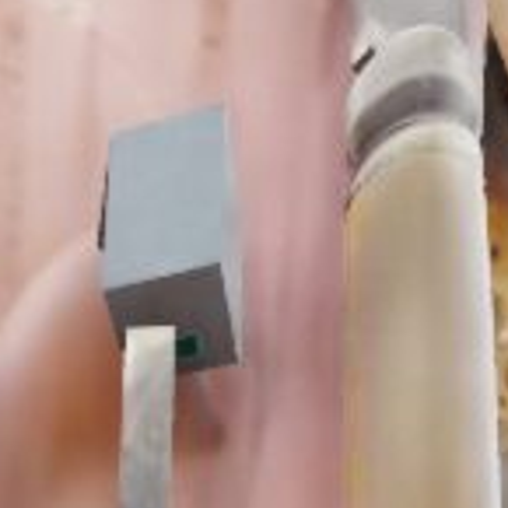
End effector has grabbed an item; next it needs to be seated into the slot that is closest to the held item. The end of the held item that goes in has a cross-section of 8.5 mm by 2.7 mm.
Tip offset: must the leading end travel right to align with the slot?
yes
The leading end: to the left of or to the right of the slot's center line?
left
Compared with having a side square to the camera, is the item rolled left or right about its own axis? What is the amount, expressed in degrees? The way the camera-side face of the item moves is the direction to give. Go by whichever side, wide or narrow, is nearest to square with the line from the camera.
5° left
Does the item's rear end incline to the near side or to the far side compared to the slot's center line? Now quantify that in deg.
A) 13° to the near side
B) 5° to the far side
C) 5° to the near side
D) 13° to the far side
B
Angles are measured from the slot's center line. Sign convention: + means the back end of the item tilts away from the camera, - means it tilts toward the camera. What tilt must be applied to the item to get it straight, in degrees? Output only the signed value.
-5
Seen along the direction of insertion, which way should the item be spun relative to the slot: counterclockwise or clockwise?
It should be spun counterclockwise.
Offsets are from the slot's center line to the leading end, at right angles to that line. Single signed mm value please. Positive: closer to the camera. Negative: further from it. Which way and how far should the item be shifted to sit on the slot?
-7.9
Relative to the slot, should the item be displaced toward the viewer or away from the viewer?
Away from the viewer
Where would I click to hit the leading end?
[151, 328]
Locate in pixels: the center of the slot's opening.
[171, 350]
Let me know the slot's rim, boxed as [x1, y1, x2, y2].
[142, 335, 199, 365]
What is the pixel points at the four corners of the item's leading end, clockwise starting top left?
[127, 327], [174, 325], [175, 329], [127, 332]
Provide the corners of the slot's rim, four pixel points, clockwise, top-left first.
[142, 347], [195, 335], [199, 354], [148, 365]
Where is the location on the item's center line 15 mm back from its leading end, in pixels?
[147, 402]
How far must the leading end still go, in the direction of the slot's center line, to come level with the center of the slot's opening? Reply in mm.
4.1 mm
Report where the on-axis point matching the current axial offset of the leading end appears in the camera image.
[170, 368]
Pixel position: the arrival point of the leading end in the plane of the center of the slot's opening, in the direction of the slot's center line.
[151, 310]
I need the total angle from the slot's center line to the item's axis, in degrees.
5
